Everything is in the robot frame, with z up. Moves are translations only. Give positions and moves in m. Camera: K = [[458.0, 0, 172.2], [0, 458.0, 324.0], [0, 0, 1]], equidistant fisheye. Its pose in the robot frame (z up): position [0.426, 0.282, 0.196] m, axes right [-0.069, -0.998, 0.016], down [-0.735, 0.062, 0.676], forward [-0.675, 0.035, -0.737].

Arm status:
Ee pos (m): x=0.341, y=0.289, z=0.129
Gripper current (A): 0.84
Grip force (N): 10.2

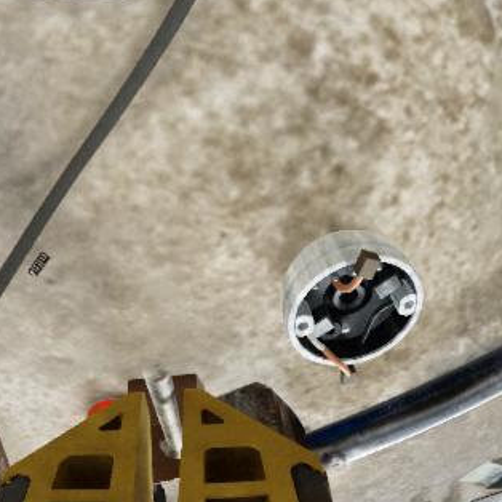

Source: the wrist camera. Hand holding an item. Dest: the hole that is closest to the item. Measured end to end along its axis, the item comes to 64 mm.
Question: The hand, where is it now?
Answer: x=0.341, y=0.289, z=0.129
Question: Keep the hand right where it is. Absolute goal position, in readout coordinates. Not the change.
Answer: x=0.341, y=0.289, z=0.129
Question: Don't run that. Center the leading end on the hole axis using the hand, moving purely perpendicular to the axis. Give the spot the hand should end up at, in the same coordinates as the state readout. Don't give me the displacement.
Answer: x=0.342, y=0.289, z=0.127
